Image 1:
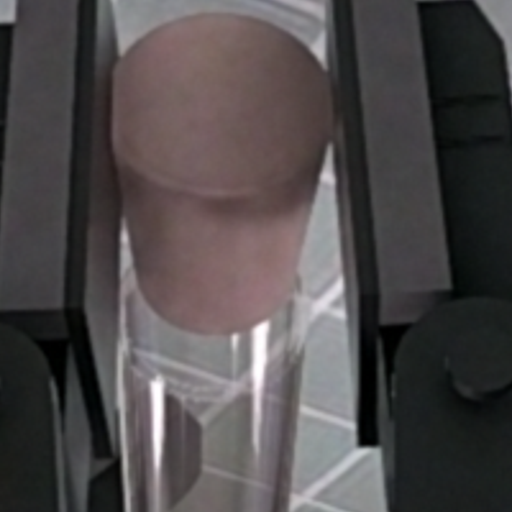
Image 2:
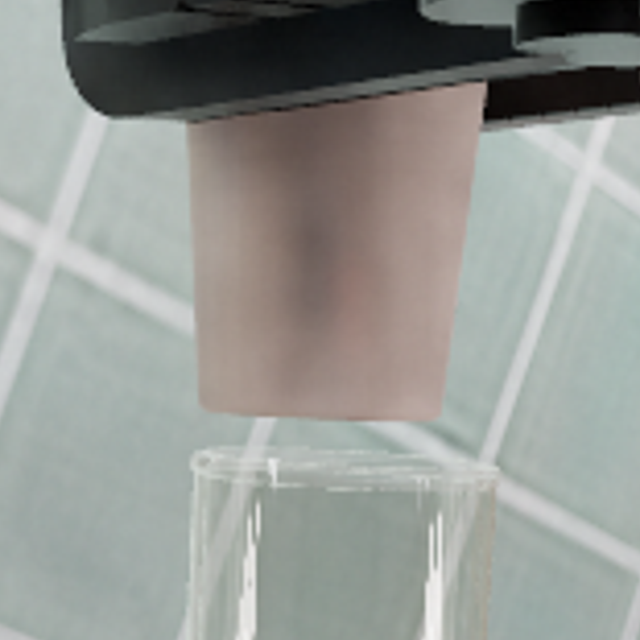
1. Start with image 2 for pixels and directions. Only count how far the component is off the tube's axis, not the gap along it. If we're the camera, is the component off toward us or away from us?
away from us
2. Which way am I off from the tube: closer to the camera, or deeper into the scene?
Deeper into the scene.
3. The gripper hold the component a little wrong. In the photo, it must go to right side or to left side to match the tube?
Right side
